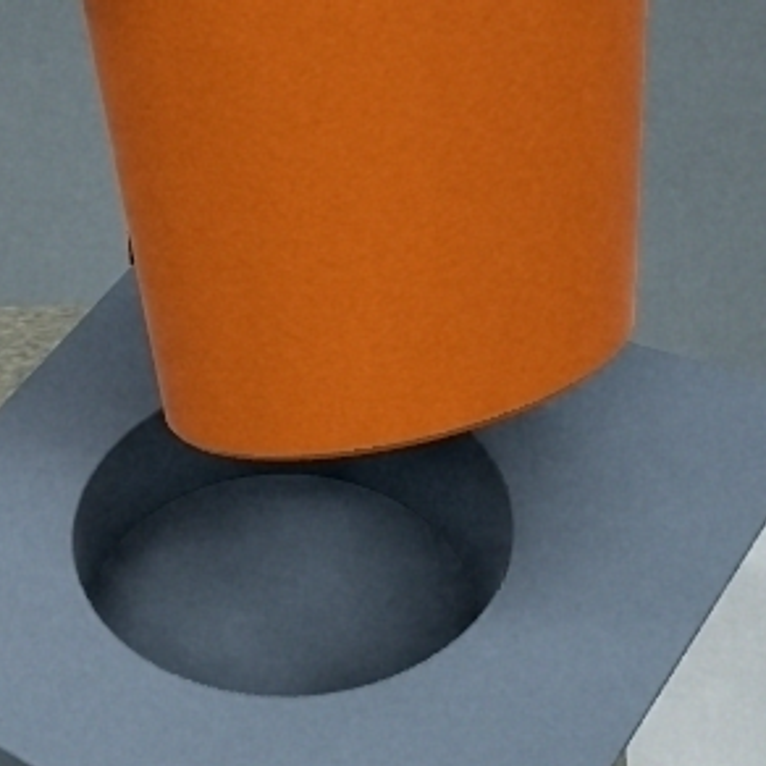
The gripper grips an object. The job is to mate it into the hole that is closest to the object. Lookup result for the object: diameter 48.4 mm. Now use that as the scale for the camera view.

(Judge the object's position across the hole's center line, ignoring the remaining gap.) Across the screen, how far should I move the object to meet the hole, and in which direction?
8.8 mm to the left
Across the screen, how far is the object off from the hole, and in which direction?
8.8 mm to the right
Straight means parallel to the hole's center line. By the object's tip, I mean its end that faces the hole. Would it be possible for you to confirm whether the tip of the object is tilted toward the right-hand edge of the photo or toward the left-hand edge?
It is tilted toward the right-hand edge.
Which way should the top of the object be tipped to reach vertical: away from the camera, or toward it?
toward
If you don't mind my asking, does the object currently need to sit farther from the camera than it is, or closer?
closer
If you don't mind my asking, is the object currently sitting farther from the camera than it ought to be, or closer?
farther
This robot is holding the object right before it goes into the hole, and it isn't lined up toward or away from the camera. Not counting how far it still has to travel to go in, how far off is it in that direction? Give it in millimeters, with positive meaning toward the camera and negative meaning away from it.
-8.7 mm
